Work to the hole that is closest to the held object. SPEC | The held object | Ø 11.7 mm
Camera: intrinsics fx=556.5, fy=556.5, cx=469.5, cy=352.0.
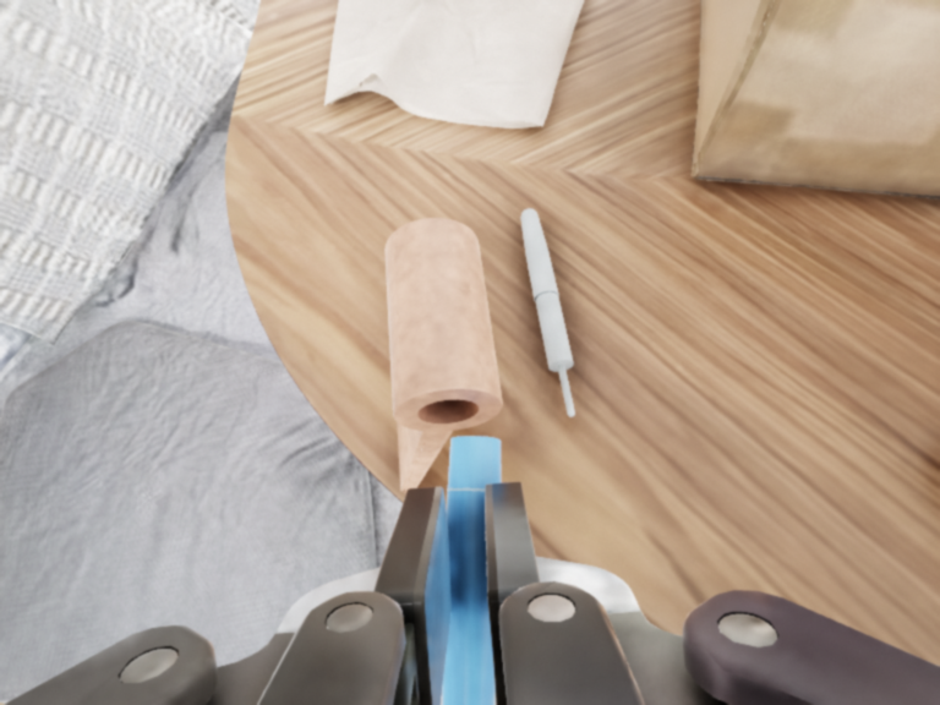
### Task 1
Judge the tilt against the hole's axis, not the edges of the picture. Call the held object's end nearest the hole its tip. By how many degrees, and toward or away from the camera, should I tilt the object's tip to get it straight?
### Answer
12 degrees, away from the camera.
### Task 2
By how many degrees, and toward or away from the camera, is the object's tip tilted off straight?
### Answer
12 degrees, toward the camera.
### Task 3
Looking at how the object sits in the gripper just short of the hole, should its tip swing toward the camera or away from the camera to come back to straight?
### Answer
Its tip should swing 12° away from the camera.
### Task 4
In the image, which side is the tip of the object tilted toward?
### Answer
Right
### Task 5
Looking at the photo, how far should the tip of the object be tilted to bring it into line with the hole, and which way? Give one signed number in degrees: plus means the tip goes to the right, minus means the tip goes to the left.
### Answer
-8°
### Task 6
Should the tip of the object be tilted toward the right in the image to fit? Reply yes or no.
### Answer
no
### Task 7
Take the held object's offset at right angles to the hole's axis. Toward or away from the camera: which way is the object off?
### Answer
Toward the camera
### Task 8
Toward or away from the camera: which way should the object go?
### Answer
Away from the camera
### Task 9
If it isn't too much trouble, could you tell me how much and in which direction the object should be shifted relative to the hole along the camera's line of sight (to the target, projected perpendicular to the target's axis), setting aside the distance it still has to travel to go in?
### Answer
3 mm away from the camera
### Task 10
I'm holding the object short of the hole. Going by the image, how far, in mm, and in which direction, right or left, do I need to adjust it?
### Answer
5 mm, left
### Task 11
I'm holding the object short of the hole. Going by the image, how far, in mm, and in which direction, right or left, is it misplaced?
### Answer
5 mm, right
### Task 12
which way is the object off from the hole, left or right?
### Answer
right
